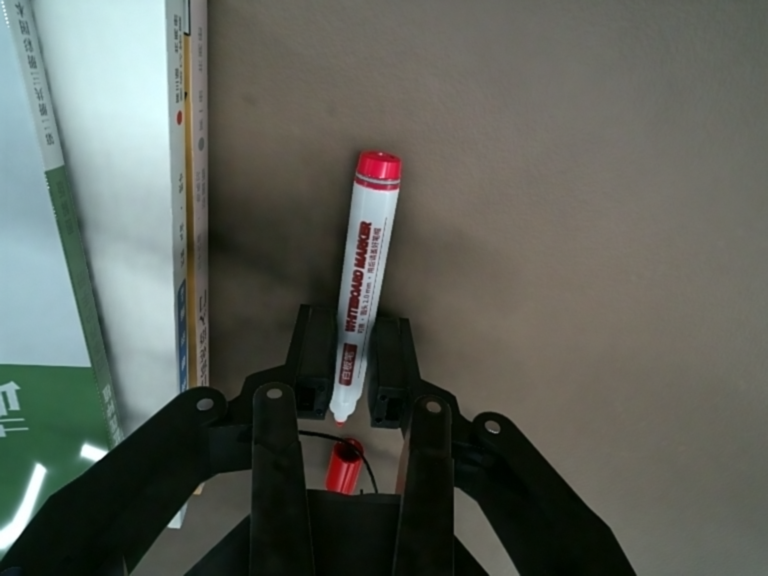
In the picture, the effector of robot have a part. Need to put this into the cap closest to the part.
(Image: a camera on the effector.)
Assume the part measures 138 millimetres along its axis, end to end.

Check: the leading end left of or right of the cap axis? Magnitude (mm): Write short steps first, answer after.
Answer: Leading end at (339, 425), cap at (349, 450)
Gap along the axis ≈ 14.9 mm
Pushed straight in, it lands at (334, 444)
Its miss has a component of 15.2 px left
Scale that way ≈ 1.86 px/mm
Offset = 15.2 / 1.86 = 8.2 mm
=> Left, 8.2 mm
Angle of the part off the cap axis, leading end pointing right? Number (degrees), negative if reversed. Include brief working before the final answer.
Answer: Leading end at (339, 425)
50 mm back along its center line: (351, 350)
If it were straight, that would be at (357, 349)
The difference has a component of 6.1 px left
At about 2.17 px/mm, that's 6.1 / 2.17 = 2.8 mm
Its rear end leans asin(2.8 / 50) = 3° that way, so its leading end points right
=> 3
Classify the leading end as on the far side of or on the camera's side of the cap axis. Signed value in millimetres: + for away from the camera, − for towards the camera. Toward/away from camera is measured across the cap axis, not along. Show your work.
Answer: Leading end at (339, 425), cap at (349, 450)
Gap along the axis ≈ 14.9 mm
Pushed straight in, it lands at (334, 444)
Its miss has a component of 1.9 px away from the camera
Scale that way ≈ 1.54 px/mm
Offset = 1.9 / 1.54 = 1.2 mm
=> 1.2
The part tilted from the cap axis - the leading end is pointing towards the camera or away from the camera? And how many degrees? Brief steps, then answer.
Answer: If it were straight, the part would be seen about 43° from end-on
It's seen about 41° from end-on
Its rear end leans 43 - 41 = 2° towards the camera, so its leading end points away from the camera
=> Away, 2°
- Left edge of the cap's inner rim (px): (336, 446)
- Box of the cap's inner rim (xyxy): [336, 439, 361, 461]
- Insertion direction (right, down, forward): [-0.22, 0.86, 0.46]
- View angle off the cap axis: 40°
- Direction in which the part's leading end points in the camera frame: [-0.16, 0.86, 0.49]
